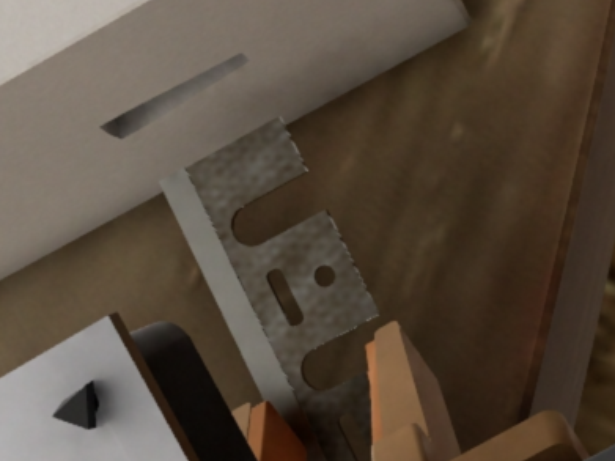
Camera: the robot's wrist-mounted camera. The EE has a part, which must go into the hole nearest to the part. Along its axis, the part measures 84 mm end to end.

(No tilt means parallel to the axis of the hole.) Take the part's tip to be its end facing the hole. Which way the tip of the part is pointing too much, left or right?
It points too much to the left.
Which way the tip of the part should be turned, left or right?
It should be turned to the right.
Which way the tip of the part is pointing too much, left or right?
It points too much to the left.
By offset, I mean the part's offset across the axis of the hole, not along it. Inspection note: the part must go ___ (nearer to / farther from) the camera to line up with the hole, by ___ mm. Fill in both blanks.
Farther from, 2 mm
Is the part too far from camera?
No
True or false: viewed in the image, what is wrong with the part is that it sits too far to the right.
True
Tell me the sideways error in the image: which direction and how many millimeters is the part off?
Right, 4 mm
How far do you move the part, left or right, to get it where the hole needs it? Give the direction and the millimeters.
4 mm left
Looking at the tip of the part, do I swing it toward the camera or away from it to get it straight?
Away
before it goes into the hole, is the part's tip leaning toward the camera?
yes
